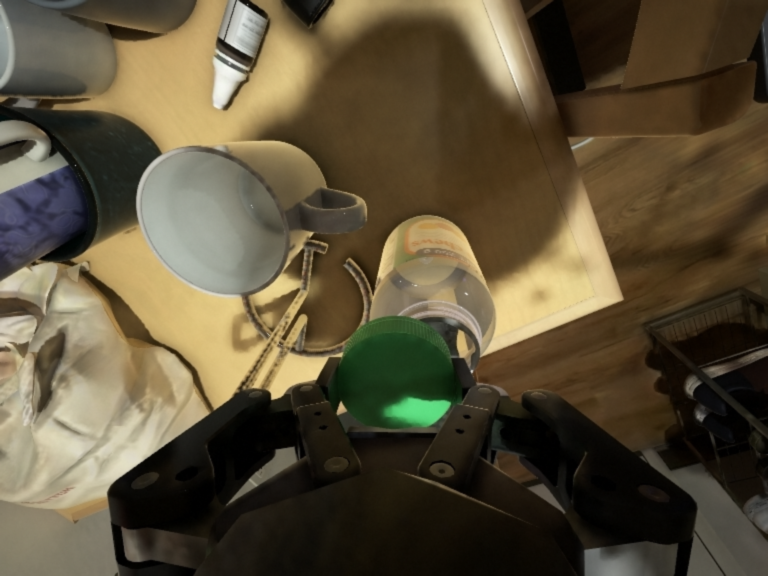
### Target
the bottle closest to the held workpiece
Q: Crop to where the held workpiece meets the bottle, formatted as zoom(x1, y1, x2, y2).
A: zoom(240, 230, 520, 510)
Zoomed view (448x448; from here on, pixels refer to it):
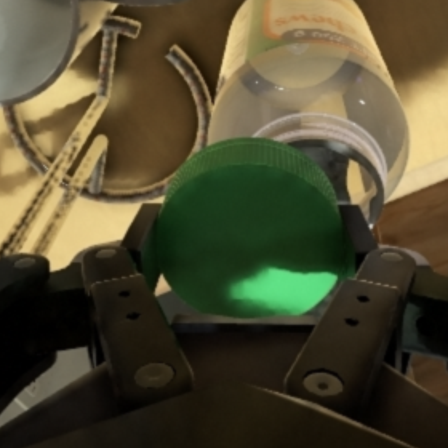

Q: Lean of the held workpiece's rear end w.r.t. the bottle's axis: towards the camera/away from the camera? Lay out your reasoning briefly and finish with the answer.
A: If it were straight, the held workpiece would be seen about 39° from end-on
It's seen about 32° from end-on
Its rear end leans 39 - 32 = 7° towards the camera, so its leading end points away from the camera
Final answer: Towards
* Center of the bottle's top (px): (312, 199)
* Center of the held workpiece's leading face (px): (250, 216)
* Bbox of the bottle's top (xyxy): [241, 138, 384, 254]
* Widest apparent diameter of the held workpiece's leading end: 175 px
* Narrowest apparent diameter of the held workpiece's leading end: 152 px
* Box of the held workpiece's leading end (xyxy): [163, 136, 338, 288]
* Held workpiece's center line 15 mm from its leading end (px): (249, 242)
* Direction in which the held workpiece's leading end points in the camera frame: [0.06, -0.33, 0.94]
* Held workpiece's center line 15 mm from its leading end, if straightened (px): (248, 247)
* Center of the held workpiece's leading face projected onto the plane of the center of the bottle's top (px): (251, 204)
